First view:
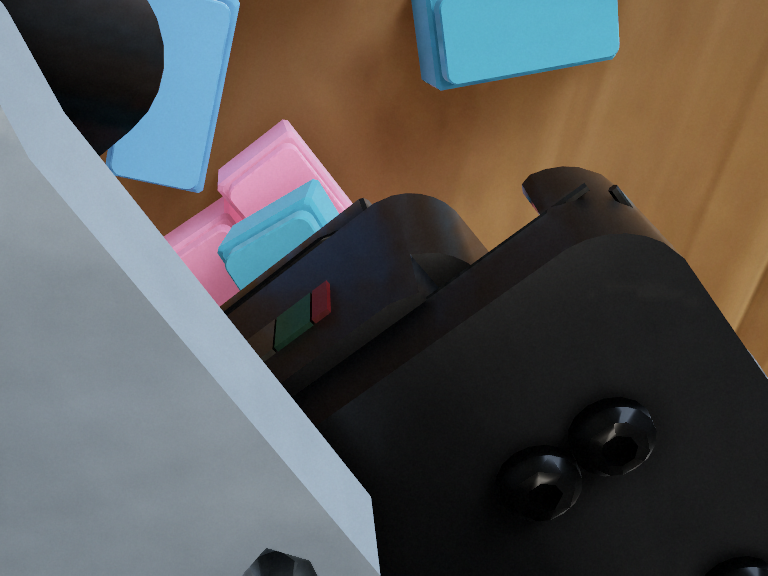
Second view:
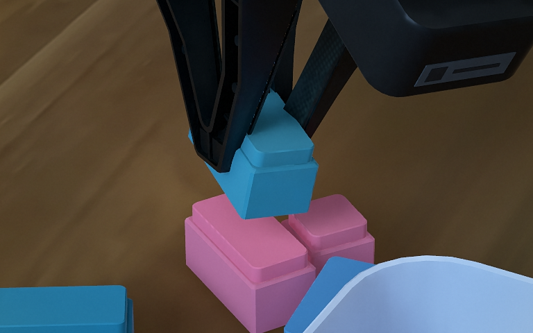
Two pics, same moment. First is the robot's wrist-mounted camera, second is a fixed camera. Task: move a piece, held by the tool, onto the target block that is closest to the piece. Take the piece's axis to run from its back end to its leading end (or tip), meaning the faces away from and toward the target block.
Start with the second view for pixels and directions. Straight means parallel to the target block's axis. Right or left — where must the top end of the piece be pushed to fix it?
It must be pushed to the left.
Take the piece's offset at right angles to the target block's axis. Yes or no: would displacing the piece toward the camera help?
Yes
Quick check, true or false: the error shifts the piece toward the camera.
False
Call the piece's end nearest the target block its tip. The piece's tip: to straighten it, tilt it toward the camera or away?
Toward, by 2°.
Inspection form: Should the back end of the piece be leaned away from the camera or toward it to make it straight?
The back end should be leaned 2° away from the camera.
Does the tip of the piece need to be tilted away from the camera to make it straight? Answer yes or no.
no
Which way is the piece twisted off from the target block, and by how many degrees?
Clockwise, 6°
